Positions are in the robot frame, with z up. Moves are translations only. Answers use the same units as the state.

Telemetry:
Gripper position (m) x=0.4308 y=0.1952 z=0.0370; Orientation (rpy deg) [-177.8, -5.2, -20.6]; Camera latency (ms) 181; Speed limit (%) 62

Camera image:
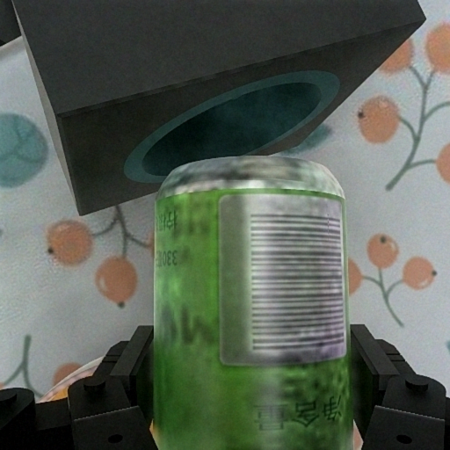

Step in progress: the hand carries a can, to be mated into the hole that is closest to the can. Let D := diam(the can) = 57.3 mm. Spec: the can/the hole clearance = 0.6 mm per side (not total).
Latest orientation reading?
[-177.8, -5.2, -20.6]
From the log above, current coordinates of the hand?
x=0.4308 y=0.1952 z=0.0370
